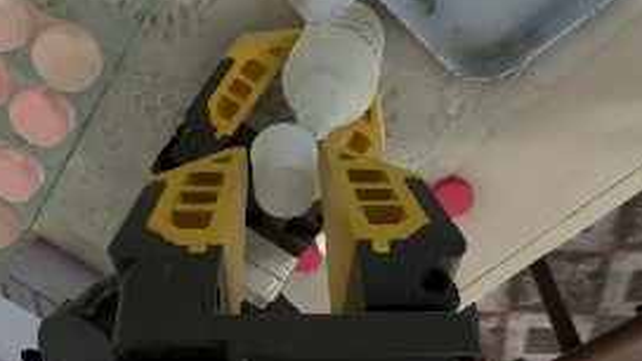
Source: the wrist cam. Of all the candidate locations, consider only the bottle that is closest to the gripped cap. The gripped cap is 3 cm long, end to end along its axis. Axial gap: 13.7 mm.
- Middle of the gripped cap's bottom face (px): x=284, y=154
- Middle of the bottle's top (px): x=311, y=134
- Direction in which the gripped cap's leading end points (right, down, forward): [-0.03, -0.48, 0.88]
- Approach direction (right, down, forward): [0.18, -0.56, 0.81]
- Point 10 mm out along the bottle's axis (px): x=307, y=146
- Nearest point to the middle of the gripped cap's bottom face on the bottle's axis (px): x=305, y=151
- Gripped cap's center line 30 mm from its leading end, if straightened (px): x=266, y=200
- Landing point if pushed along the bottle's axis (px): x=290, y=136

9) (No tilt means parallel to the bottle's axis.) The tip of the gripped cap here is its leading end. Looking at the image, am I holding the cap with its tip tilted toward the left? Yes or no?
Yes

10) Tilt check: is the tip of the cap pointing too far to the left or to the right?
left

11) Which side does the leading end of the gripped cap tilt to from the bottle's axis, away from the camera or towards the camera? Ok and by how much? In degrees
Away, 9.3°

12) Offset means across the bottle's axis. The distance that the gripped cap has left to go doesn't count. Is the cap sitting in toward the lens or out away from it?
out

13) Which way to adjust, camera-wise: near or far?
Near.
